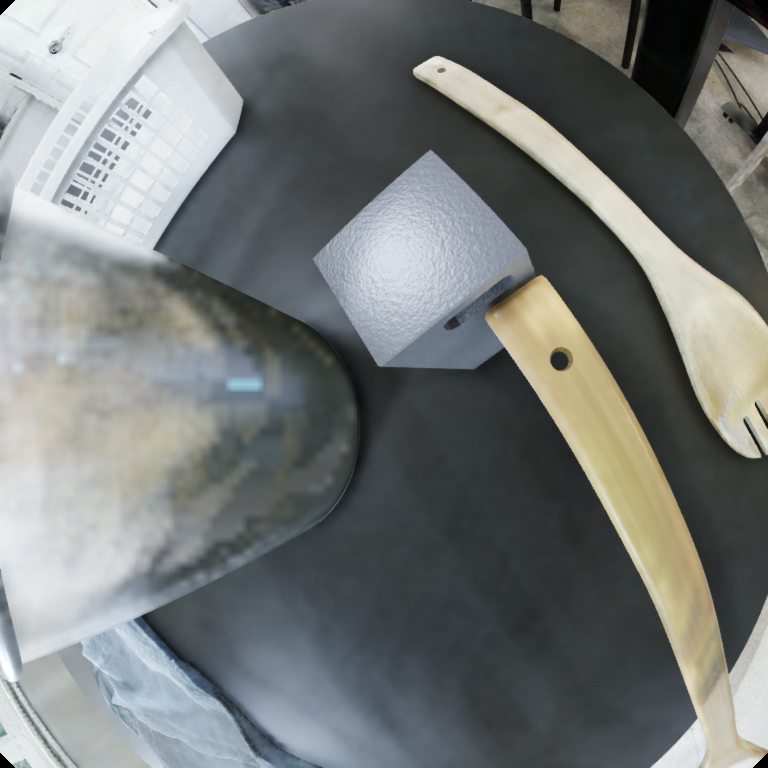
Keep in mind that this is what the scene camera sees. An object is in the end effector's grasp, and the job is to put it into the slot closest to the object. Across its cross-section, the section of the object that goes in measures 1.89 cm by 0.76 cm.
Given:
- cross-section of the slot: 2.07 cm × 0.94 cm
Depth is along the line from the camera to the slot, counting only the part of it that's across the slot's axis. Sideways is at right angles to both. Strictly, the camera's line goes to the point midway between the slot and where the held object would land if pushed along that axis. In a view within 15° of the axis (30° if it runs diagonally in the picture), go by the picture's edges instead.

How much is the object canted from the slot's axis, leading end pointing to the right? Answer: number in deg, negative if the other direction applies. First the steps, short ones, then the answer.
Leading end at (512, 294)
50 mm back along its center line: (621, 464)
If it were straight, that would be at (622, 464)
The difference has a component of 0.8 px to the left
At about 4.05 px/mm, that's 0.8 / 4.05 = 0.2 mm
Its back end leans asin(0.2 / 50) = 0° that way
Final answer: 0

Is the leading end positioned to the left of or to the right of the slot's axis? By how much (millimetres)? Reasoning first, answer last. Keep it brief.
Leading end at (512, 294), slot at (479, 303)
Gap along the axis ≈ 1.1 mm
Pushed straight in, it lands at (509, 291)
Its miss has a component of 31.5 px to the right
Scale that way ≈ 4.05 px/mm
Offset = 31.5 / 4.05 = 7.8 mm
Final answer: Right, 7.8 mm

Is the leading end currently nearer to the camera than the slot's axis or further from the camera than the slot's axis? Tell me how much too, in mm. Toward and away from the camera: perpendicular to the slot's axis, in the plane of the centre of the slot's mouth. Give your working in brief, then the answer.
Leading end at (512, 294), slot at (479, 303)
Gap along the axis ≈ 1.1 mm
Pushed straight in, it lands at (509, 291)
Its miss has a component of 8.0 px further from the camera
Scale that way ≈ 1.11 px/mm
Offset = 8.0 / 1.11 = 7.2 mm
Final answer: Further, 7.2 mm

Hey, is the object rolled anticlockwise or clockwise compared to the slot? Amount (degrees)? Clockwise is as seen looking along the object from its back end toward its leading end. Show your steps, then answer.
Across its leading end, its midline runs from (482, 315) to (541, 274)
Matched to the slot, that would run from (483, 316) to (541, 272)
So it's rolled about 9° clockwise
Final answer: Clockwise, 9°
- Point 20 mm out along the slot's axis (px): (529, 374)
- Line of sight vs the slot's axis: 74°
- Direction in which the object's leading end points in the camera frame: [-0.50, -0.83, 0.23]
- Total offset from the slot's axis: 10.6 mm
